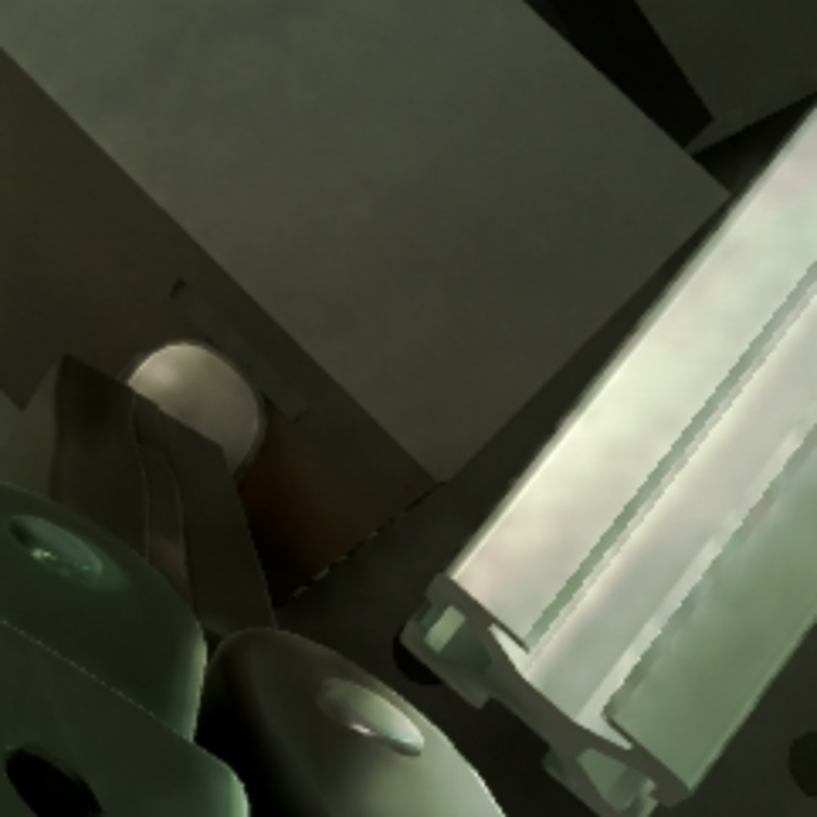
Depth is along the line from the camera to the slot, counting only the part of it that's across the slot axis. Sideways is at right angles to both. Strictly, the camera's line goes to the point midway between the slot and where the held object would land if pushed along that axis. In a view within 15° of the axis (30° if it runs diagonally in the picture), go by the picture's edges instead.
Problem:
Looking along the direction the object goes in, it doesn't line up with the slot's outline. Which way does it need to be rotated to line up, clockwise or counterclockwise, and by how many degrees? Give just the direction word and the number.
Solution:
counterclockwise 8
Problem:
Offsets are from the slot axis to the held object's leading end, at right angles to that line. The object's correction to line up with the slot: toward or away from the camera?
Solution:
Toward
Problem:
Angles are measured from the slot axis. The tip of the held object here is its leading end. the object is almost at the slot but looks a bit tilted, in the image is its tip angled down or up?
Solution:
its tip is angled up.
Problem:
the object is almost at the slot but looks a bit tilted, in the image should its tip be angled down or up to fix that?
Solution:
its tip should be angled down.
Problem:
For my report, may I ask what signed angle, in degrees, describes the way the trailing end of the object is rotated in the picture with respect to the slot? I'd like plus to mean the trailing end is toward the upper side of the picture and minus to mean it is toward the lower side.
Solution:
-10°
